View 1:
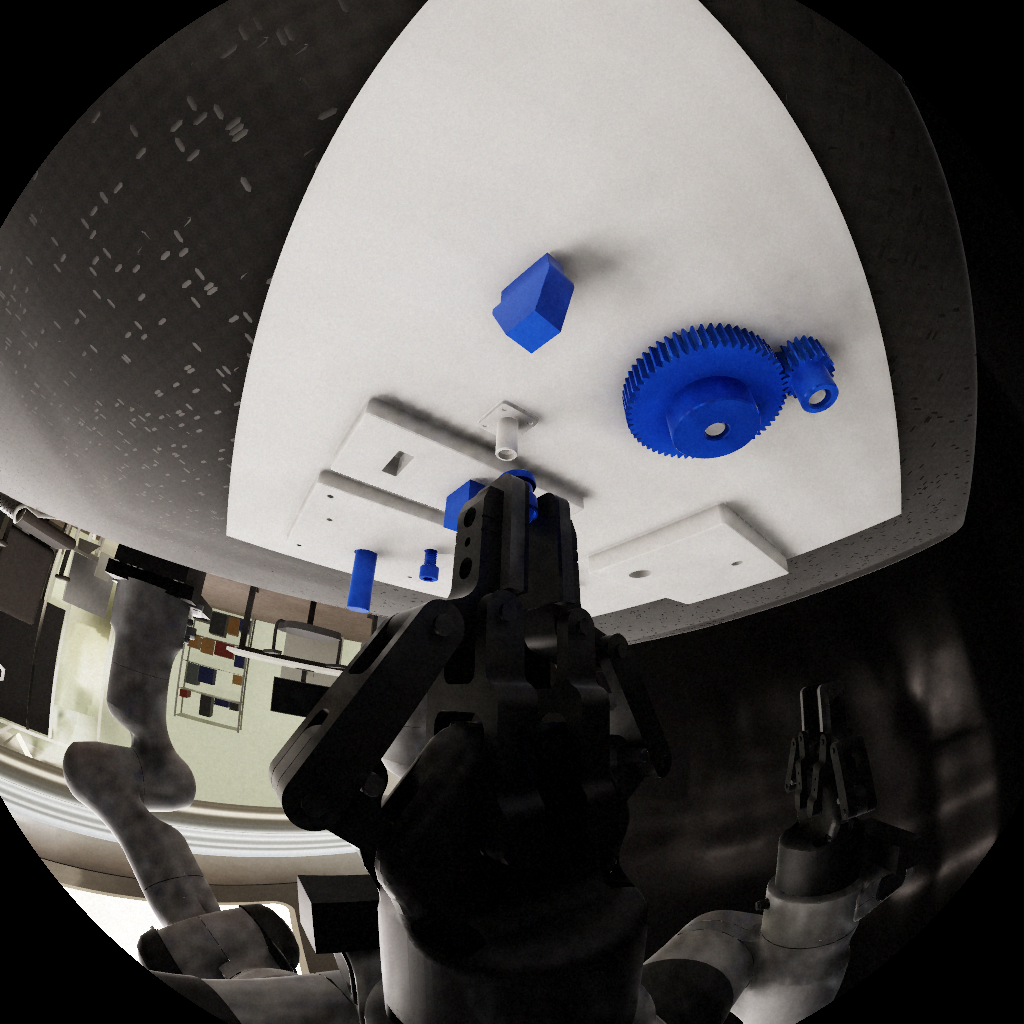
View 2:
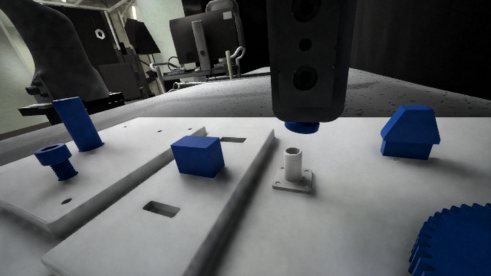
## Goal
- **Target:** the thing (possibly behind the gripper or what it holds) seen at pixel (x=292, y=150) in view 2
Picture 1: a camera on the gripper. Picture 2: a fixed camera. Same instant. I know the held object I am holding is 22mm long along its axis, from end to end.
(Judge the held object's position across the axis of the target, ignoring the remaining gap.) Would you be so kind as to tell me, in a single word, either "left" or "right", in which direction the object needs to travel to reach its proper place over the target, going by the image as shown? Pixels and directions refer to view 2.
left
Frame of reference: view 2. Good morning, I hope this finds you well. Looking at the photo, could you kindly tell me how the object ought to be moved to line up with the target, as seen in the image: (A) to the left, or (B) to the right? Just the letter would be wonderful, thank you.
A
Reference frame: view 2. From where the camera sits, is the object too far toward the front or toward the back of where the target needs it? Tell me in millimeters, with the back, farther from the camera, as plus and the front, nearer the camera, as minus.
-2.2 mm
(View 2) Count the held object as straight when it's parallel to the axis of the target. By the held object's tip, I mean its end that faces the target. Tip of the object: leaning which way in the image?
Left
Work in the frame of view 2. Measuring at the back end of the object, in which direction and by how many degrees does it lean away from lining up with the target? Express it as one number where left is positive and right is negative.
-9°
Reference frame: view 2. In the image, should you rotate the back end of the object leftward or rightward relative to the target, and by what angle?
Leftward, 9°
